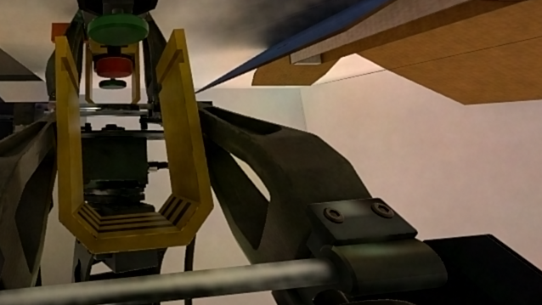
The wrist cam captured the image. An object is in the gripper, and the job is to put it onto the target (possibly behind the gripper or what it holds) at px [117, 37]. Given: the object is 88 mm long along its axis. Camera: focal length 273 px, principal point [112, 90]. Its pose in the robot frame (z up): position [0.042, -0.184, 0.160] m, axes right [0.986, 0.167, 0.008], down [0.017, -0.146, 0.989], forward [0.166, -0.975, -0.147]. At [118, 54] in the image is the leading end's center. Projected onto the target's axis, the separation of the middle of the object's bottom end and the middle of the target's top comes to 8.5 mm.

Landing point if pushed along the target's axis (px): [118, 39]
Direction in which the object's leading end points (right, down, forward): [-0.08, -0.96, 0.28]
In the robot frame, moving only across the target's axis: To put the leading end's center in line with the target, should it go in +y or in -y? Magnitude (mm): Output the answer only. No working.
+y, 3.8 mm
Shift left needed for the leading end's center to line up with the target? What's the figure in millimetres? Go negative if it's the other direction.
0.0
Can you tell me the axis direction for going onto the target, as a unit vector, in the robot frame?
[0.00, 0.00, -1.00]
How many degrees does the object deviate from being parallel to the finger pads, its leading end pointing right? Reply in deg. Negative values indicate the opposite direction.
+1
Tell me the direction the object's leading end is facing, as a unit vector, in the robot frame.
[-0.04, -0.15, -0.99]
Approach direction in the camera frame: [-0.01, -0.99, 0.15]
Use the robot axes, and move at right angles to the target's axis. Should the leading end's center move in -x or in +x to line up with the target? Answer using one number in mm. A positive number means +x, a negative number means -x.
-0.8
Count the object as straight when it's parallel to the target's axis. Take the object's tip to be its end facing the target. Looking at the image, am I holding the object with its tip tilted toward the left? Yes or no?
Yes
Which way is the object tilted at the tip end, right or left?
Left
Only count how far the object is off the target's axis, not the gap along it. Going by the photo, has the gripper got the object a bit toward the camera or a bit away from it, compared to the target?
A bit away from the camera, 3.8 mm.
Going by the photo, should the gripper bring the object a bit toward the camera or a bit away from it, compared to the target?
A bit toward the camera, 3.8 mm.
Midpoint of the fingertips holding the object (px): [123, 121]
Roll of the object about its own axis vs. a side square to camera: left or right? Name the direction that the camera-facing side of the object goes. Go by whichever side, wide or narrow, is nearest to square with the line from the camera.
Right
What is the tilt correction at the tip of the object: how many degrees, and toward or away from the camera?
8° toward the camera
